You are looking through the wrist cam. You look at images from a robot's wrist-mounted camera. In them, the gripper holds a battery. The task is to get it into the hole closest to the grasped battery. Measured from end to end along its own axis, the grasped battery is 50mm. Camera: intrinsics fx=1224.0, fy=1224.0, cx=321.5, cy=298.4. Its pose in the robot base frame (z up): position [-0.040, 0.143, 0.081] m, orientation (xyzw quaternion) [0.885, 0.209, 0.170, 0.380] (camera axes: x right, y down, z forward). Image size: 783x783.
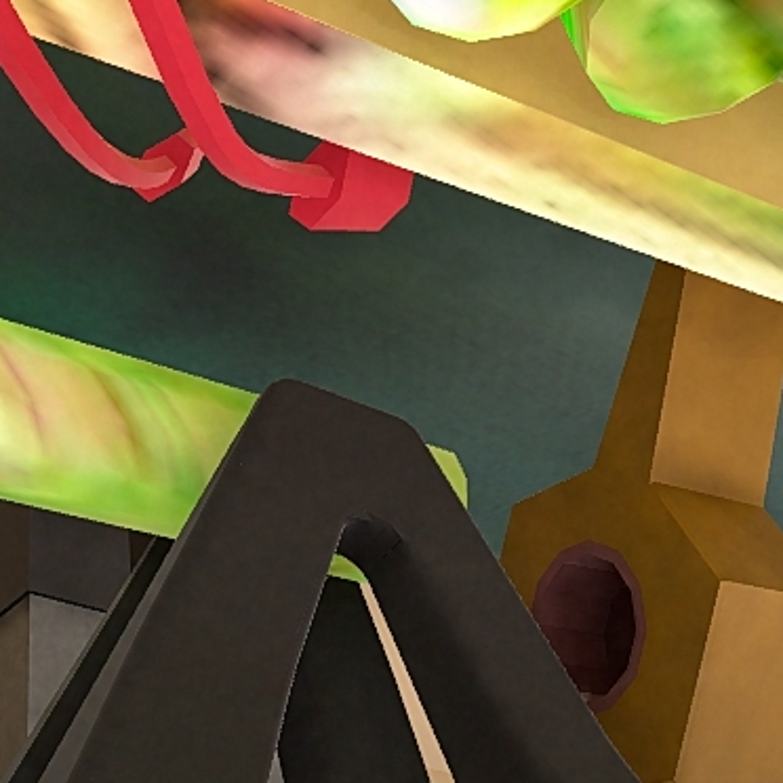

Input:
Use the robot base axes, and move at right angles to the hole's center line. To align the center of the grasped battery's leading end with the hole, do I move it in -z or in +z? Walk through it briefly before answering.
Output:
Move down in the image ≈ 7.6 mm, along [0.00, -0.57, 0.82]
Move away from the camera ≈ 5.9 mm, along [0.00, -0.82, -0.57]
z: 7.6 × 0.82 + 5.9 × -0.57 = 2.9 mm
Answer: +z
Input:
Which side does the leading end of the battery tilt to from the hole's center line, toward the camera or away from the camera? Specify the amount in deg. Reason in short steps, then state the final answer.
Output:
If it were straight, the battery would be seen about 55° from end-on
It's seen about 58° from end-on
Its tail end leans 58 - 55 = 3° away from the camera, so its leading end points toward the camera
Answer: 3° toward
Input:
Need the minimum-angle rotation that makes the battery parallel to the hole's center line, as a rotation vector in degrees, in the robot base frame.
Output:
[0, 4, 0]
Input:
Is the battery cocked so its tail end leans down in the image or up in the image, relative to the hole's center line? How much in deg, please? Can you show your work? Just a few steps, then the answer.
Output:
Leading end at (432, 521)
30 mm back along its center line: (138, 443)
If it were straight, that would be at (139, 464)
The difference has a component of 20.9 px up in the image
At about 12.08 px/mm, that's 20.9 / 12.08 = 1.7 mm
Its tail end leans asin(1.7 / 30) = 3° that way, so its leading end points down in the image
Answer: 3° up
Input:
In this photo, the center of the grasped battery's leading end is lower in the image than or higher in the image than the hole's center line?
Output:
higher
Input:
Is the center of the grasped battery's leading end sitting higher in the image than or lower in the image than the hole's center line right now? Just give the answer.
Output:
higher
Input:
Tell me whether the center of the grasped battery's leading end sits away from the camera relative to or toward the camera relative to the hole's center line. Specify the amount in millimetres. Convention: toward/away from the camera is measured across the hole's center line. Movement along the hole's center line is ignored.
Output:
5.9 mm toward
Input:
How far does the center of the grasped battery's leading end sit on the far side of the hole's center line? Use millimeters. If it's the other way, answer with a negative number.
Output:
-5.9
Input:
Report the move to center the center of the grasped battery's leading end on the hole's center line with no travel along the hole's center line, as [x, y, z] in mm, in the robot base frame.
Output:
[0.0, -9.2, 2.9]
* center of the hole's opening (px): (583, 626)
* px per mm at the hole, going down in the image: 9.6
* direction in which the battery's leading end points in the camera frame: [0.86, 0.29, 0.41]
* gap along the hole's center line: 25.4 mm
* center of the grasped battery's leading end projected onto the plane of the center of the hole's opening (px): (631, 560)
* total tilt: 4°
